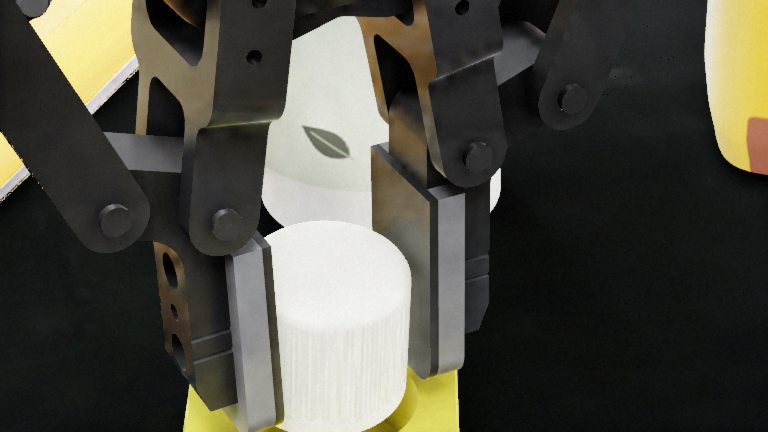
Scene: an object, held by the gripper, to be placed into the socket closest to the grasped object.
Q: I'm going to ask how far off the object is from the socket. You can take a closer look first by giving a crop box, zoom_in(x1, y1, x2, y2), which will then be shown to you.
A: zoom_in(80, 92, 420, 432)
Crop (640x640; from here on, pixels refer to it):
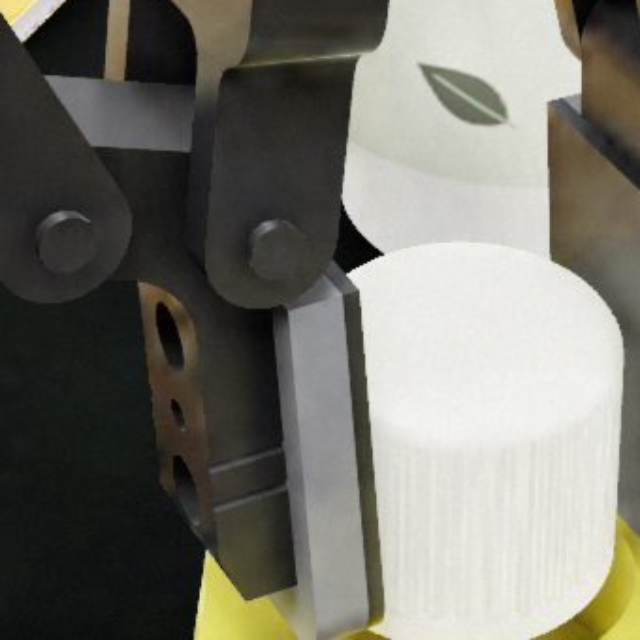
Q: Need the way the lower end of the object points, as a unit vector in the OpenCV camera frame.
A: [-0.03, 0.78, 0.62]
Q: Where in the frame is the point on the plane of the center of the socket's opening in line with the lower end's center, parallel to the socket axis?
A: (459, 564)
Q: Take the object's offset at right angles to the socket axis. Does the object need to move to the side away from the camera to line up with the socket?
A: No
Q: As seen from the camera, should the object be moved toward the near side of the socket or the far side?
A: near
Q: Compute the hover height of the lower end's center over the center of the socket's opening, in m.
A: 0.0025
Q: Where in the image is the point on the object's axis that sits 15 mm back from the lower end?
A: (461, 421)
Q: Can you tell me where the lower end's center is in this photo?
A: (458, 542)
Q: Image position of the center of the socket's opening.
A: (470, 575)
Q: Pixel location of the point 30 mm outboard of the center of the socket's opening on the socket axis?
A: (461, 308)
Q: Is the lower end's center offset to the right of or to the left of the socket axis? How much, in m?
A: 0.0010 m left
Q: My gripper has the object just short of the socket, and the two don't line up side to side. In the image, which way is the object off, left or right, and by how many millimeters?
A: Left, 1.0 mm
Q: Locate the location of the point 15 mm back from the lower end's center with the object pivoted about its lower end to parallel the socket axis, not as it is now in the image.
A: (454, 411)
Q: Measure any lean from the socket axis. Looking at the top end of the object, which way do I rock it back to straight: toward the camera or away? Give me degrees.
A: Away from the camera, 6°
